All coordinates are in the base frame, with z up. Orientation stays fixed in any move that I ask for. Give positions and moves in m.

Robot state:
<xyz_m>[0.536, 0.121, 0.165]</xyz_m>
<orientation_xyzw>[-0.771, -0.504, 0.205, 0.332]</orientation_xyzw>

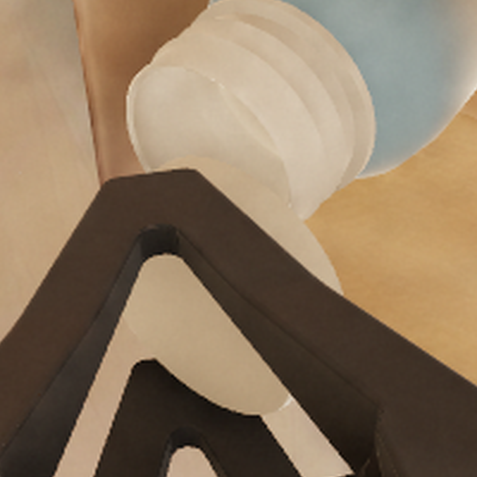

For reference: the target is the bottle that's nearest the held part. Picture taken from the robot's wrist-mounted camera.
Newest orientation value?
[-0.771, -0.504, 0.205, 0.332]
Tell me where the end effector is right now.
[0.536, 0.121, 0.165]
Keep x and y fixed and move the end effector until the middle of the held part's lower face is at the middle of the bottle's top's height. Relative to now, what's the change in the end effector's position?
[0.000, 0.000, -0.002]
